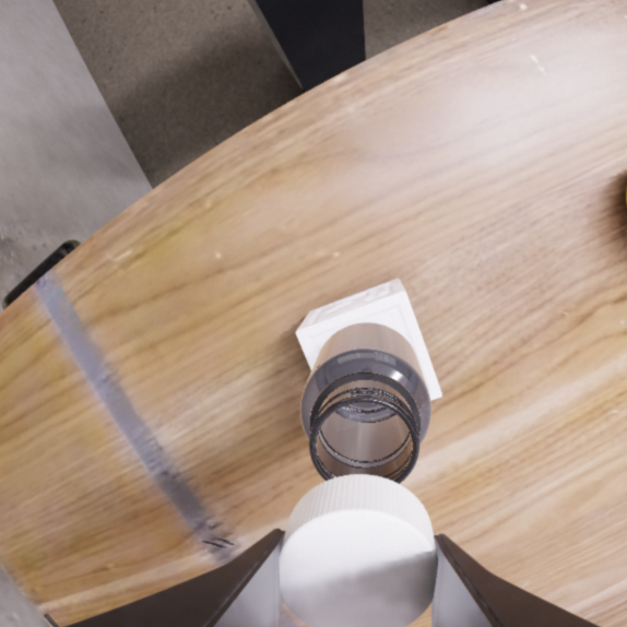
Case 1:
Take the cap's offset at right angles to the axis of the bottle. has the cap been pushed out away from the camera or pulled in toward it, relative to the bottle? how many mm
pushed out away from the camera, 11.7 mm
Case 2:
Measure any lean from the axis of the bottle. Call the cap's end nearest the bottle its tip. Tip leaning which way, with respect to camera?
Away from the camera.
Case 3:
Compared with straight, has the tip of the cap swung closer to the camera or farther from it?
farther
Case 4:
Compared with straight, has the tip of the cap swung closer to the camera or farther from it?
farther
